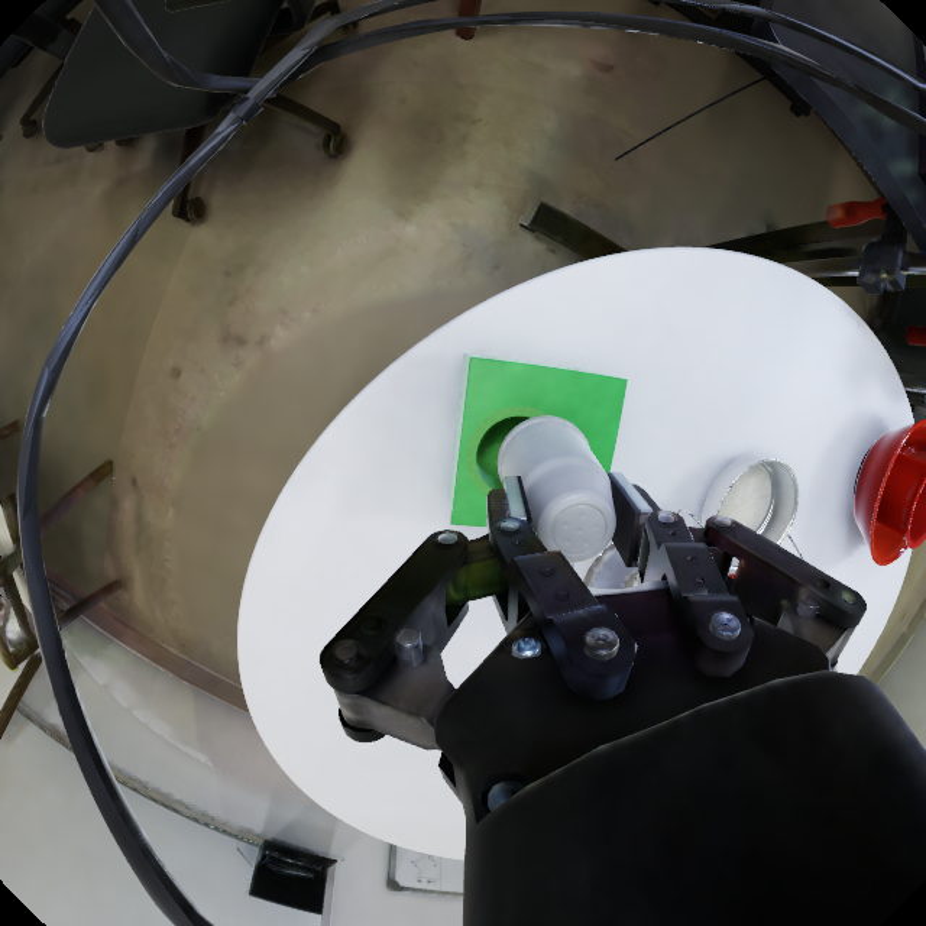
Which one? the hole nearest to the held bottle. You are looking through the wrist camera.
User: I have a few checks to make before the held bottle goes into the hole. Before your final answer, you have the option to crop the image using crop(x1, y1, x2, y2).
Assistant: crop(420, 350, 680, 610)
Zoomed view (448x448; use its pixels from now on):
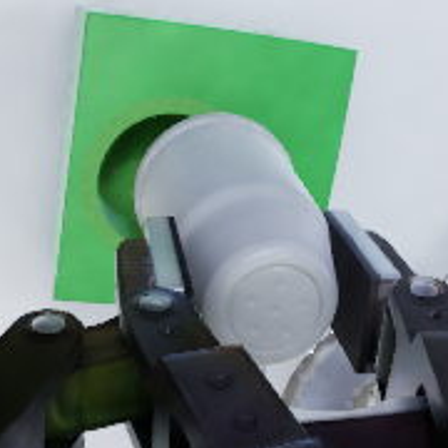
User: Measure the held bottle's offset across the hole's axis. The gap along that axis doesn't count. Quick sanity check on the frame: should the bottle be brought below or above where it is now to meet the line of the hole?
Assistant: Below
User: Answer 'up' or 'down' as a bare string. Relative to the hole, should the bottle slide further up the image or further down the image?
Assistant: down
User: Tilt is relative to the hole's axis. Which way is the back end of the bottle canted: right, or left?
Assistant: It's canted left.
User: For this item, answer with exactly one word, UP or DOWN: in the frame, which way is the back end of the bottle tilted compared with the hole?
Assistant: DOWN
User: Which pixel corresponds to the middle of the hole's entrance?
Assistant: (168, 183)
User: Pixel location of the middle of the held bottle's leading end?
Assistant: (214, 191)
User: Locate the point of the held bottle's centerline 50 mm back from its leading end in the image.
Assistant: (251, 264)
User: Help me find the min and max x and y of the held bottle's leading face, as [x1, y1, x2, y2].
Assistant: [134, 112, 291, 264]
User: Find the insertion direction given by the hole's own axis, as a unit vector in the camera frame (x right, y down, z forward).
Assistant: [-0.07, -0.30, 0.95]
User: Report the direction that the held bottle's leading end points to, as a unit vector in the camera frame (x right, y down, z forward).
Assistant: [0.01, -0.33, 0.95]
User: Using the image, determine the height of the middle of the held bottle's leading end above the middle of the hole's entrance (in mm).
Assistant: 33.3 mm
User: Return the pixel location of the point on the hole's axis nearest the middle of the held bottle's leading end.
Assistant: (191, 217)
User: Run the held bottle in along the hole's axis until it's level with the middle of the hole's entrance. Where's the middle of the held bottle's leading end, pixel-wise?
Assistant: (188, 160)
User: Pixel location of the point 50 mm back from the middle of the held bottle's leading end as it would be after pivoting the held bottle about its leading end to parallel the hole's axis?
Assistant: (270, 258)
